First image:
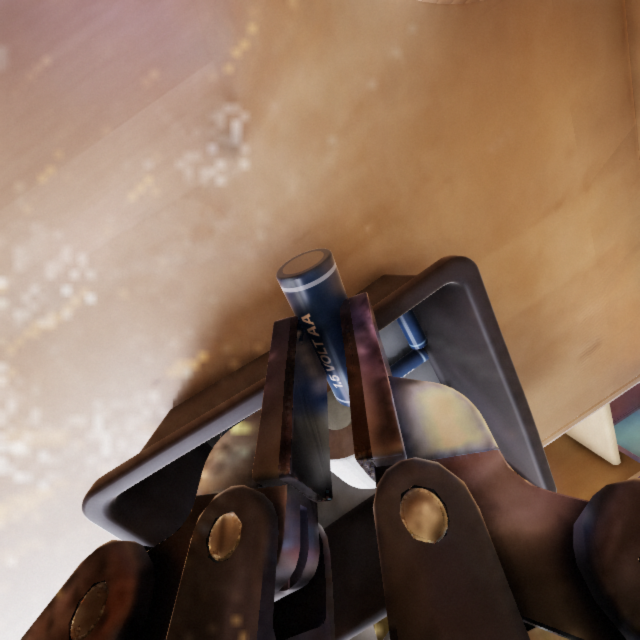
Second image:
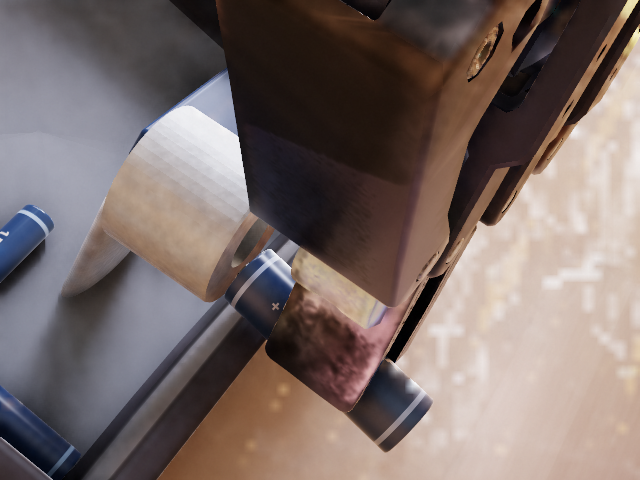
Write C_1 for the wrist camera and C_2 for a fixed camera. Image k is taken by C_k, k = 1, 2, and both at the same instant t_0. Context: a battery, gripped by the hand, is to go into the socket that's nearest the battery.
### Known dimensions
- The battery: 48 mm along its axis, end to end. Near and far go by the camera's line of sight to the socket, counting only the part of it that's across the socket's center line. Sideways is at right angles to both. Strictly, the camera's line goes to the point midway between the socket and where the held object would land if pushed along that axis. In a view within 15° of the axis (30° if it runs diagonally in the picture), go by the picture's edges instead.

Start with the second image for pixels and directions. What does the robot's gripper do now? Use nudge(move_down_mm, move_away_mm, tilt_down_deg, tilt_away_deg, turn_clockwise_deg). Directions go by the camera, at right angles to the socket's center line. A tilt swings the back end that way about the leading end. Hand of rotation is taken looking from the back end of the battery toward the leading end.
nudge(-6.6, 5.3, -9, 2, 0)
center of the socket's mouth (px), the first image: (338, 406)
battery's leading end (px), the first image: (356, 390)
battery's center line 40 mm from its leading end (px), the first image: (313, 289)
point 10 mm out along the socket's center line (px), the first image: (325, 391)
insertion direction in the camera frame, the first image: [0.46, 0.68, 0.58]
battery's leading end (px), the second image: (243, 270)
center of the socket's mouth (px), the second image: (251, 239)
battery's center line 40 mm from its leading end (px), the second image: (381, 400)
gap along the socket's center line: 3.4 mm
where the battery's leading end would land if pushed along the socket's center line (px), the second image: (230, 261)
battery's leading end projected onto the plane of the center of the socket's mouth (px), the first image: (360, 395)
